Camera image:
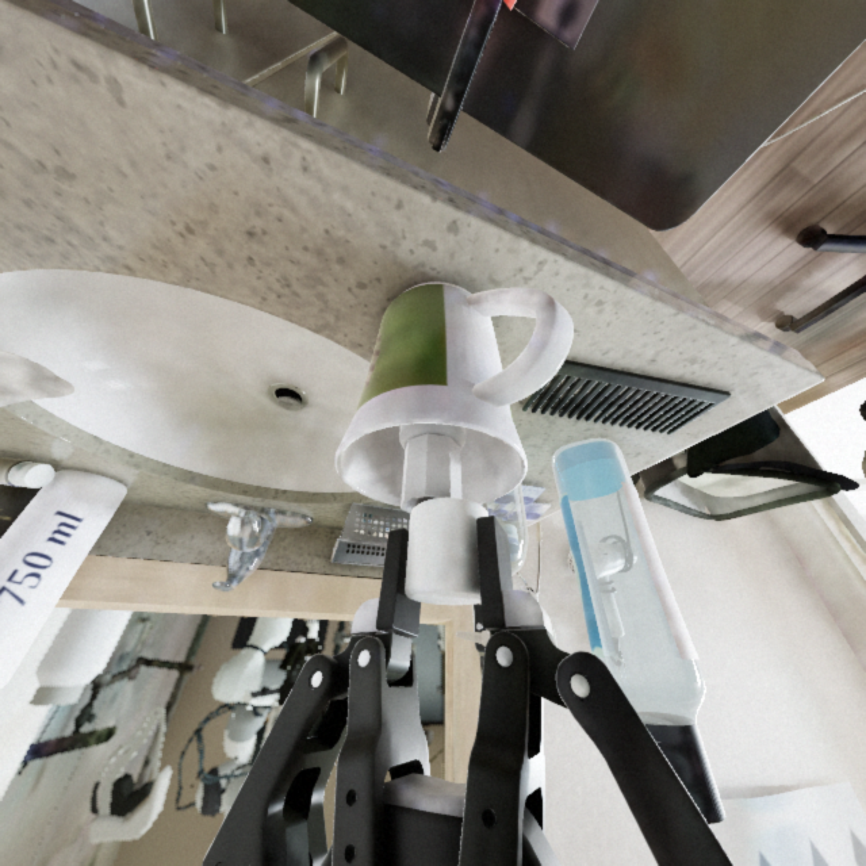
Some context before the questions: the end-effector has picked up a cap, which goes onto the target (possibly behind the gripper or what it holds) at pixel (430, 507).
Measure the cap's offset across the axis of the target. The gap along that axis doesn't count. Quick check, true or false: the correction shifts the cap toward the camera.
False
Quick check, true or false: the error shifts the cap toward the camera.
True
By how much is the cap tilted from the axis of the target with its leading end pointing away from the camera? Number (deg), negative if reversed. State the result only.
3
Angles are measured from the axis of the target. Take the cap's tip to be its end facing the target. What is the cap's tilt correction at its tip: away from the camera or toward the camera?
The tip needs 3° toward the camera.
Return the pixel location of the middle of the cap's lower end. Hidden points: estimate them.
[449, 512]
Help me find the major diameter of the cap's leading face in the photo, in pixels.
77 px
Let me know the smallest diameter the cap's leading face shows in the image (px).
31 px
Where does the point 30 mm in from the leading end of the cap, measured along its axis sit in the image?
[448, 586]
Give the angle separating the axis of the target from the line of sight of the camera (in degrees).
69 degrees
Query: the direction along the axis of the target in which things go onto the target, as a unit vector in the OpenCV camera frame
[0.02, -0.83, 0.56]
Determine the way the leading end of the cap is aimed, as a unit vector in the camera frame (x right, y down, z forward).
[0.04, -0.80, 0.60]
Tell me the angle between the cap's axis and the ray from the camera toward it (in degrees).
67 degrees
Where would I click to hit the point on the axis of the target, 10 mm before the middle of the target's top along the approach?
[430, 528]
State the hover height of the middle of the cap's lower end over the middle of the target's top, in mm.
4 mm
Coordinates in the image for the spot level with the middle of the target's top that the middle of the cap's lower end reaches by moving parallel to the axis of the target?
[449, 503]
